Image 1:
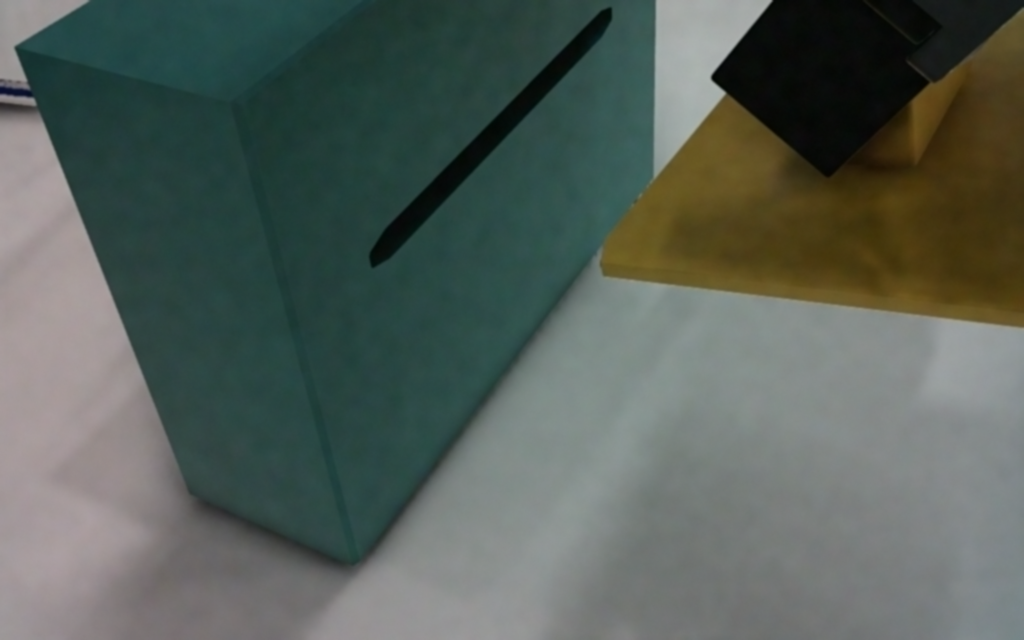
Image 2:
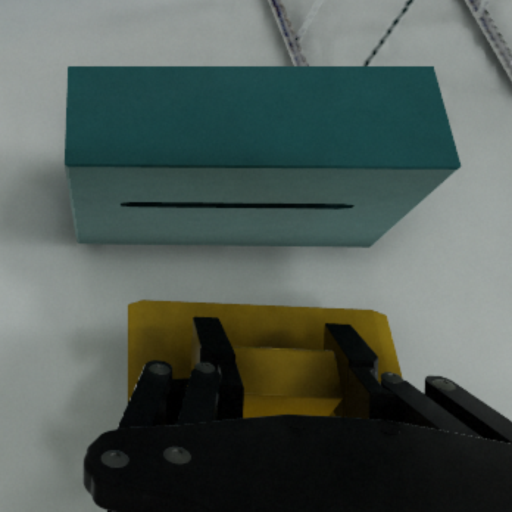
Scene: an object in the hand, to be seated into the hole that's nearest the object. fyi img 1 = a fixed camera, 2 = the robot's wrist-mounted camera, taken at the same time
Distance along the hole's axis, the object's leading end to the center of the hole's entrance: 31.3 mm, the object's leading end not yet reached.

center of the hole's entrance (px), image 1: [507, 120]
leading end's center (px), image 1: [715, 119]
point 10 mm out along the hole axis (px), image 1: [568, 135]
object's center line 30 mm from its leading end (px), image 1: [950, 128]
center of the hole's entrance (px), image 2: [235, 205]
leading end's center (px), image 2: [255, 307]
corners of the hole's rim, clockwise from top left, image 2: [120, 201], [355, 204], [351, 209], [120, 206]
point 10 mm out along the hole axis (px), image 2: [239, 237]
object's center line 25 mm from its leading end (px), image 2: [267, 404]
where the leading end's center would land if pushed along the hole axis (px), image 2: [244, 198]
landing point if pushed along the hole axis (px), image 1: [508, 74]

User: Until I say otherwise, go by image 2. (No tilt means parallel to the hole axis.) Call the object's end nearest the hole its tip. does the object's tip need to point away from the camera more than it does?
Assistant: no

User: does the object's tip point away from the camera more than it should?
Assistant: yes

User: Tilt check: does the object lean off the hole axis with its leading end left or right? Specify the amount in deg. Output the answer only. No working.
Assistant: left, 1°

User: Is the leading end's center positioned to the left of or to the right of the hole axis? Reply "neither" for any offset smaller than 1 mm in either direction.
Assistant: right

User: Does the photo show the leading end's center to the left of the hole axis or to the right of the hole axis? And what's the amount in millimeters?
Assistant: right, 2.6 mm

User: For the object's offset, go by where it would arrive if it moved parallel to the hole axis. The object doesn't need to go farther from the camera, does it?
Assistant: Yes, it does.

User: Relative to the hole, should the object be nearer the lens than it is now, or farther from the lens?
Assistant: Farther

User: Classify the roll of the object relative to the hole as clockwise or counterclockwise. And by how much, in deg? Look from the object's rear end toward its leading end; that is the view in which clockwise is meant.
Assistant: clockwise, 1°

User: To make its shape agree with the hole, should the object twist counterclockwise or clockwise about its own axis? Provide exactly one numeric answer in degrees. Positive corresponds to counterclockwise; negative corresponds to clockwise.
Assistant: 1
